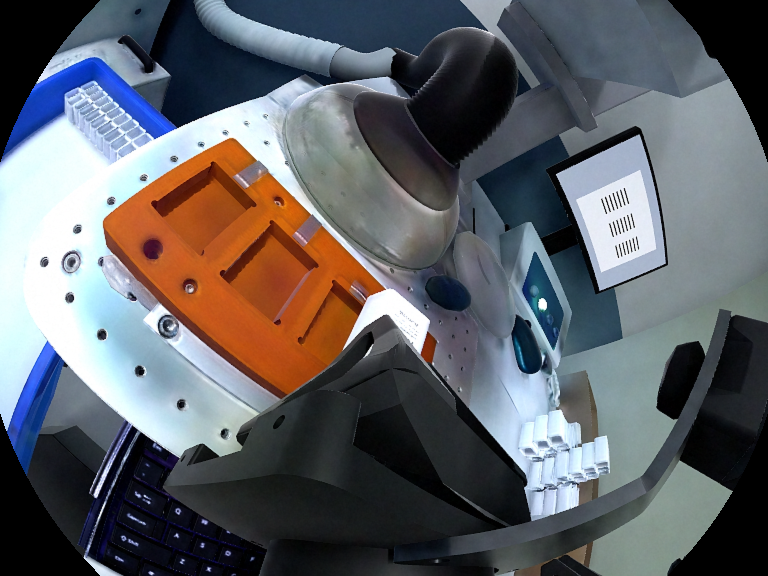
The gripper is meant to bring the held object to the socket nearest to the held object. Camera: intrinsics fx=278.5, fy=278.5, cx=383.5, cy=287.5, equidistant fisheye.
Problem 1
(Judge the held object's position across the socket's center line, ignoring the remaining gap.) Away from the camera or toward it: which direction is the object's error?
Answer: Away from the camera.

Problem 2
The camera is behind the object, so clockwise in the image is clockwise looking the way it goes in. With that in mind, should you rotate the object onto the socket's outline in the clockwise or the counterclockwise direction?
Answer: Rotate it in the clockwise direction.

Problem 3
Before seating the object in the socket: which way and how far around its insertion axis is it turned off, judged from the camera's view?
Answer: counterclockwise 4°

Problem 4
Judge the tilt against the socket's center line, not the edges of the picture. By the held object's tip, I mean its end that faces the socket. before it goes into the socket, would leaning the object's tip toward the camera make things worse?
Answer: no

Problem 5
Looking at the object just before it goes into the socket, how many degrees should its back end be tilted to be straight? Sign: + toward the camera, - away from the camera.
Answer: -9°

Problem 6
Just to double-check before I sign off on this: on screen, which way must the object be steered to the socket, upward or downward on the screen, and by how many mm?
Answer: Upward, 14.6 mm

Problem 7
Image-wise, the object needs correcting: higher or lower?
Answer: Higher

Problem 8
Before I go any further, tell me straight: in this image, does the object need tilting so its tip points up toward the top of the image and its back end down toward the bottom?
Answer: No
